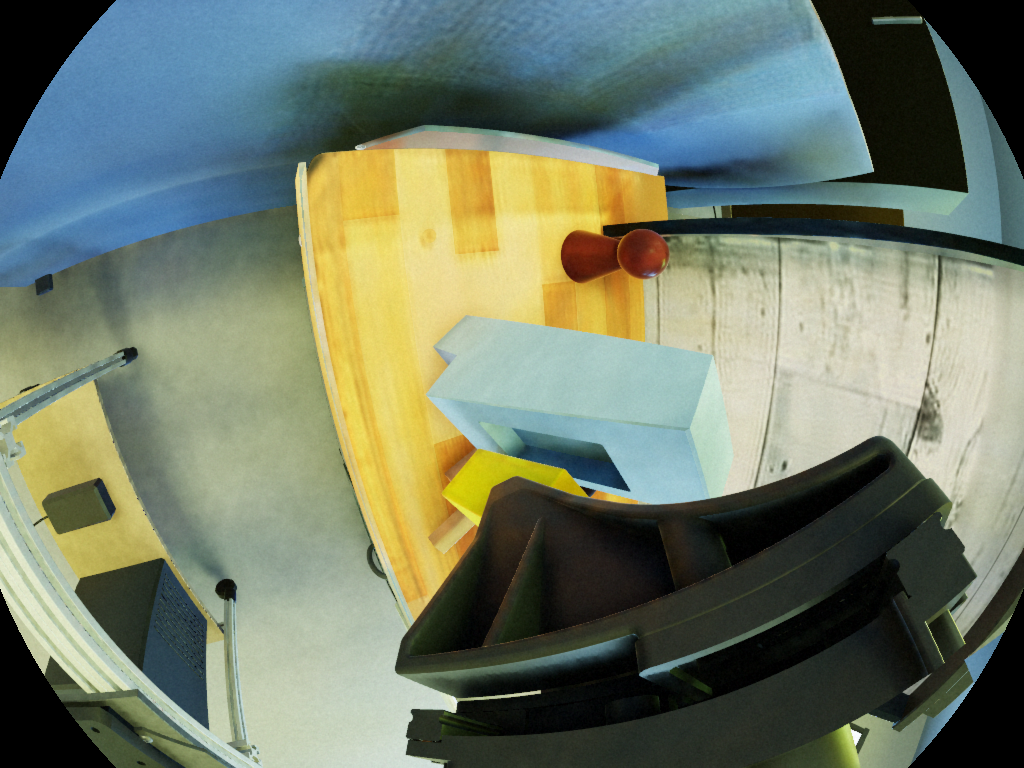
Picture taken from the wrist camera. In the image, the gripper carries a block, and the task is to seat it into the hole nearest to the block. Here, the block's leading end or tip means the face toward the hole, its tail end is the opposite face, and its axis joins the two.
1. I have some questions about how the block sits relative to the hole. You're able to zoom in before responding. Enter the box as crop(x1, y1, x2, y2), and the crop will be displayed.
crop(400, 340, 650, 590)
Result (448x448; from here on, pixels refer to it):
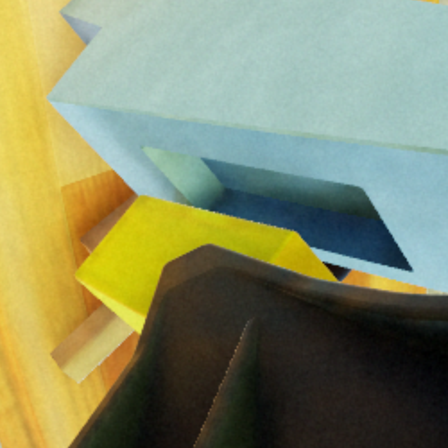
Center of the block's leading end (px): (242, 247)
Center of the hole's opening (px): (267, 206)
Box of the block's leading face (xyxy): [140, 191, 366, 311]
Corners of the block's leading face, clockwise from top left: (140, 191), (296, 228), (366, 311), (206, 259)
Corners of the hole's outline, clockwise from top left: (137, 144), (362, 186), (415, 272), (205, 218)
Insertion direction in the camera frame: [0.52, -0.74, 0.44]
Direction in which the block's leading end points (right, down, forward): [0.59, -0.69, 0.41]
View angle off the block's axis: 75 degrees
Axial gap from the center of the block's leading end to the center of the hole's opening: 7.4 mm
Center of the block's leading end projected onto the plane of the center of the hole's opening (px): (258, 221)

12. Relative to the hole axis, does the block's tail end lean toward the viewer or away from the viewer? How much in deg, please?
1 degree away

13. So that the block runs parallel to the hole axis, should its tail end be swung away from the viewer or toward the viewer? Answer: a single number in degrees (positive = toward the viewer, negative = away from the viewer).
+1

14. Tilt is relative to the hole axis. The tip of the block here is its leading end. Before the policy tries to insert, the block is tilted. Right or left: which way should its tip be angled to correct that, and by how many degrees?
Left, 5 degrees

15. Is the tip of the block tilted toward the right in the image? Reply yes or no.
yes

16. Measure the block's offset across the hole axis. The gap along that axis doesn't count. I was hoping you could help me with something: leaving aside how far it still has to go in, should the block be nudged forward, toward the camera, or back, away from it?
forward

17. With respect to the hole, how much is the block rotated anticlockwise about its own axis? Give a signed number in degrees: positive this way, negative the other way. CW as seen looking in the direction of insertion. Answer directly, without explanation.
+10

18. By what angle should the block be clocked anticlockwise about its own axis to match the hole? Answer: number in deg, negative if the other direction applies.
-10
